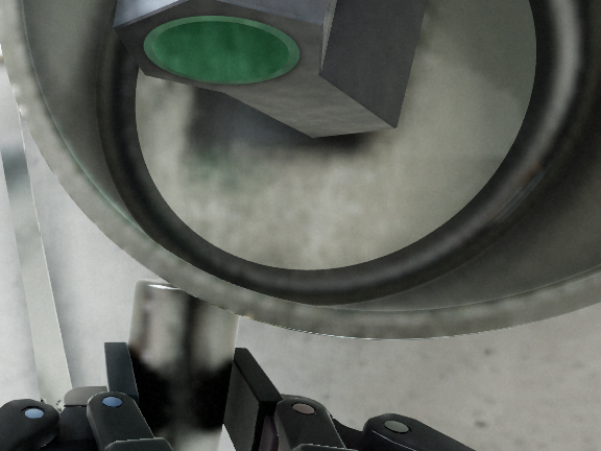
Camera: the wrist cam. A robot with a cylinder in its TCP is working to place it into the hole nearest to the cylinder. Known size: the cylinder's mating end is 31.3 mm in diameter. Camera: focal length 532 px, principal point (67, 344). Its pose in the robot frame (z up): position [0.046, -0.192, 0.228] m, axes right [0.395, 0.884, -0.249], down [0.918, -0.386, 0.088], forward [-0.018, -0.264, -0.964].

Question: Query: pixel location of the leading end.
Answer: (188, 284)

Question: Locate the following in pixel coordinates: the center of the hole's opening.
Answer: (218, 54)

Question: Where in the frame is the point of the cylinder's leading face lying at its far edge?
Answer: (188, 281)

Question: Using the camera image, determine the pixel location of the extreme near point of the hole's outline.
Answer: (224, 21)

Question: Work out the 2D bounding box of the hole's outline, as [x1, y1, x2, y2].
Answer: [152, 21, 289, 80]

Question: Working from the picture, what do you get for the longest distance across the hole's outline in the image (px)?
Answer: 137 px

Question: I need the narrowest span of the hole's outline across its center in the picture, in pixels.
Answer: 59 px

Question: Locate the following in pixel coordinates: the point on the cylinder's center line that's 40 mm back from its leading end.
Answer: (170, 413)

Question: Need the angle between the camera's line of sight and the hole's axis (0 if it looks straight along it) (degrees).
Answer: 68°

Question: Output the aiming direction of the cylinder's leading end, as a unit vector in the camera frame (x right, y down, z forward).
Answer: [0.10, -0.98, -0.18]

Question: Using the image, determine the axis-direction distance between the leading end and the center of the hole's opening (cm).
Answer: 6.10 cm

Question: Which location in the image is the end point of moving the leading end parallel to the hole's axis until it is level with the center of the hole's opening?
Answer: (232, 67)

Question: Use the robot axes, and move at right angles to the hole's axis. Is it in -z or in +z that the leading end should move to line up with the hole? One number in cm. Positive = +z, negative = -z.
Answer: 0.75

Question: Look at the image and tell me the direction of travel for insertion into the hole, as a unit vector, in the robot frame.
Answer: [-0.83, 0.56, 0.00]

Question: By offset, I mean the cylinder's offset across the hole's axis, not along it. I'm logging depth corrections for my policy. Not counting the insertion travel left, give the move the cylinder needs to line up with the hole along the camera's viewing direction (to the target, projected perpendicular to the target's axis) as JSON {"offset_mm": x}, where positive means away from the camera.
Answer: {"offset_mm": -7.3}

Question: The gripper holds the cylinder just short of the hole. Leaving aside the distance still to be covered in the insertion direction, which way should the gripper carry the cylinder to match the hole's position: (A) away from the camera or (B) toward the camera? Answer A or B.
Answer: B

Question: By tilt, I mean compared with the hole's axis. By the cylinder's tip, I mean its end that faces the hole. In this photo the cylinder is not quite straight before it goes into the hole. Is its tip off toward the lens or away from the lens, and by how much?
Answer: Toward the lens, 4°

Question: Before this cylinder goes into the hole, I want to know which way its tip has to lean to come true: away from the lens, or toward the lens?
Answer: Away from the lens

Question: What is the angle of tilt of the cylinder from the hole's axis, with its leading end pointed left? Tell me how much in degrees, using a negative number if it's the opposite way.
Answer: 3

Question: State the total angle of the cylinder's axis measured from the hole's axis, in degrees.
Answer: 5°
